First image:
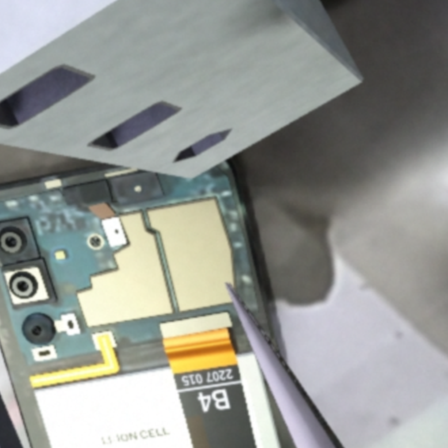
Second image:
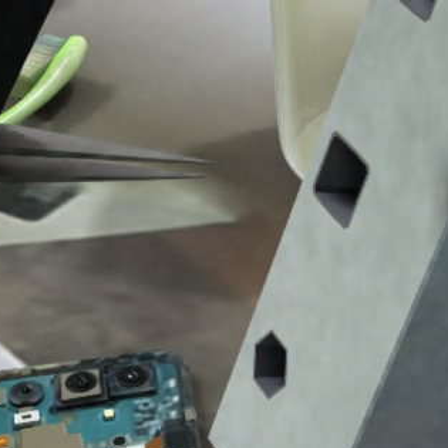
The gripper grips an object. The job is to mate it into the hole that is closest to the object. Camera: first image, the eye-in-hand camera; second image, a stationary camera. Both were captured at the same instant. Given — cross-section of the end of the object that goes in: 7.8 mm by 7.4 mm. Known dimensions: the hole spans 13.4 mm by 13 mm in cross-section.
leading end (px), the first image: [227, 282]
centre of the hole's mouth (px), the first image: [135, 126]
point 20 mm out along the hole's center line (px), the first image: [189, 231]
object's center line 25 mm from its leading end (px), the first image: [303, 420]
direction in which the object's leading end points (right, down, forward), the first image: [-0.46, -0.86, 0.21]
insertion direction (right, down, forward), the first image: [-0.44, -0.88, 0.17]
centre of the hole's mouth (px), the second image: [340, 179]
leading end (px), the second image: [207, 169]
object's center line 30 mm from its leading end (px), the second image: [55, 157]
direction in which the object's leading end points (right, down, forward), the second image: [0.77, 0.00, 0.63]
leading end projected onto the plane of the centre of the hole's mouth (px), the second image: [348, 178]
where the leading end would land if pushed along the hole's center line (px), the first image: [142, 119]
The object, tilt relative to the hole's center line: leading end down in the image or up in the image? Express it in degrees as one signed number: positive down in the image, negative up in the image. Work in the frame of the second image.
+1
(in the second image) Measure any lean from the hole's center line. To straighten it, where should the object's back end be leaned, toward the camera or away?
It should be leaned away from the camera.
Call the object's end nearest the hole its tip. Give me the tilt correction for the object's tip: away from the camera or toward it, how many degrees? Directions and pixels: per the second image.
Toward the camera, 3°
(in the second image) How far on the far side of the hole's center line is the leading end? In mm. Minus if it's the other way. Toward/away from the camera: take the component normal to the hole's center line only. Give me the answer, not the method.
-2.5
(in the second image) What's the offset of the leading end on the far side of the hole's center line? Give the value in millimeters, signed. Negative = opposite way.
-2.5
